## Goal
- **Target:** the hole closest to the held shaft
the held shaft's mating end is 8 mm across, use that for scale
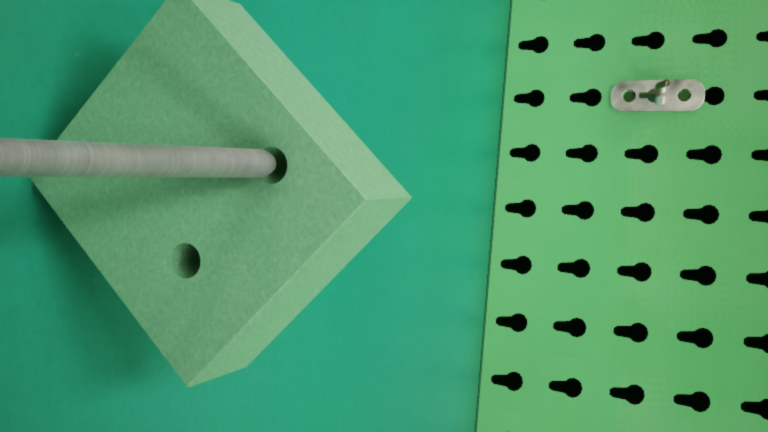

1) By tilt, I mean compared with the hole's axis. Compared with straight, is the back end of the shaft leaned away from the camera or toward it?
Away from the camera
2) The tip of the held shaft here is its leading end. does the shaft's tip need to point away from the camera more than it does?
yes
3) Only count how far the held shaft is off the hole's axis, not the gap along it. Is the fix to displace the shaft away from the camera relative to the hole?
Yes
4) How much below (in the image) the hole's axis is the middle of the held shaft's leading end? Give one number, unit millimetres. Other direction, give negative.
0
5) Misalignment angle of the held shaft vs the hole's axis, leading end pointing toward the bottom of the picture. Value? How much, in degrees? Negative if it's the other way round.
-0.4
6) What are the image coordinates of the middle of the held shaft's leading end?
[268, 163]
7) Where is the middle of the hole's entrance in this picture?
[270, 165]
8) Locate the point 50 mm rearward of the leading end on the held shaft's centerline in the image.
[137, 160]
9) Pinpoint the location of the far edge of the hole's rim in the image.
[254, 164]
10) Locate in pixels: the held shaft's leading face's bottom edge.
[268, 174]
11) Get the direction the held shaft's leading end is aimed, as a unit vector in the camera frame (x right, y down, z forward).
[0.52, -0.03, 0.85]
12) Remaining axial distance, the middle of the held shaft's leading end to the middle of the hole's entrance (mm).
2 mm
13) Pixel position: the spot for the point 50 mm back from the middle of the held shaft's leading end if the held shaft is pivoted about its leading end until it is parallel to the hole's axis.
[161, 159]
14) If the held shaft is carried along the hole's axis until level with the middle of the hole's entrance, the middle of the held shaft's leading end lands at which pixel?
[272, 163]
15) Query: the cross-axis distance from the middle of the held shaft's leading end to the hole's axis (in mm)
1 mm
